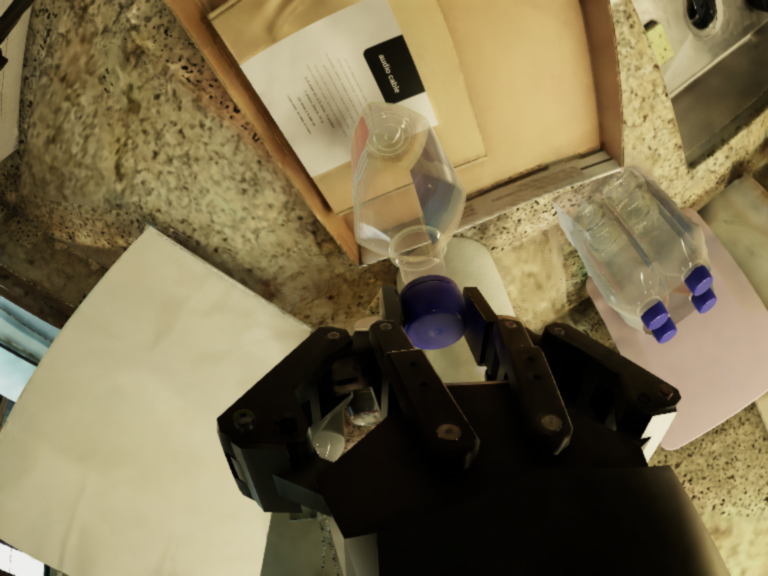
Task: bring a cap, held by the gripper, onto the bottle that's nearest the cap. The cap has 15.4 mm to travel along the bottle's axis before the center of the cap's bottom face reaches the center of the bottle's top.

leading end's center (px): (429, 296)
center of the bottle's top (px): (423, 273)
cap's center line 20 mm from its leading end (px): (435, 329)
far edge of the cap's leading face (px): (434, 316)
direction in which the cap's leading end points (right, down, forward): [-0.05, -0.69, 0.72]
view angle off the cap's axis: 46°
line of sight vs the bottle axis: 47°
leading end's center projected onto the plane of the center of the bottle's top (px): (424, 273)
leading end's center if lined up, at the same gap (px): (429, 296)
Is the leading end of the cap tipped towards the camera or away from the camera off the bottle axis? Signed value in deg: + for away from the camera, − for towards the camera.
4
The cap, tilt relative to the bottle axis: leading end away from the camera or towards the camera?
away
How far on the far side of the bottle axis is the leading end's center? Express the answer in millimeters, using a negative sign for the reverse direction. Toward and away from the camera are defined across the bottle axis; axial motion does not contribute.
0.1
